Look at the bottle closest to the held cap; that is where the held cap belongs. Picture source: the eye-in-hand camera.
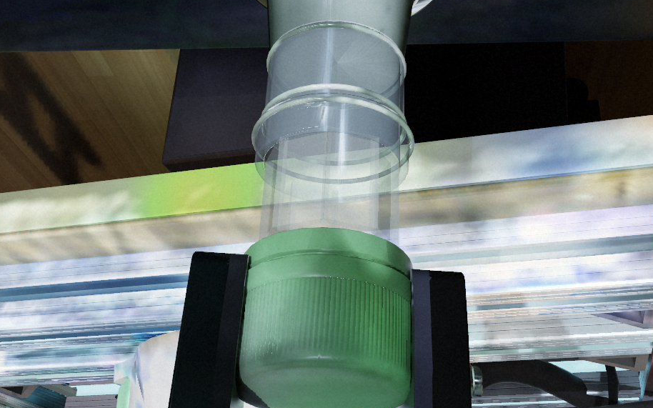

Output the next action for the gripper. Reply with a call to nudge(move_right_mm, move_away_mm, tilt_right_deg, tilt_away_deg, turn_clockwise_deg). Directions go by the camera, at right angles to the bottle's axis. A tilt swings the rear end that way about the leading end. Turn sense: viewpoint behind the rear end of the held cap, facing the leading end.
nudge(0.0, -0.2, 0, 4, 0)
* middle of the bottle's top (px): (328, 249)
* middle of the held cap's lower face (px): (327, 268)
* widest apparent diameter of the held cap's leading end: 172 px
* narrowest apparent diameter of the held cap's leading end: 76 px
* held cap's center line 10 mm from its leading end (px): (324, 333)
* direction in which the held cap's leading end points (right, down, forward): [0.01, -0.85, 0.53]
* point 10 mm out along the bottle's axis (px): (325, 314)
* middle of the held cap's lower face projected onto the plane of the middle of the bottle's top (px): (328, 249)
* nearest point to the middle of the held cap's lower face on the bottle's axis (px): (327, 267)
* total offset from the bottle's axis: 0.2 mm
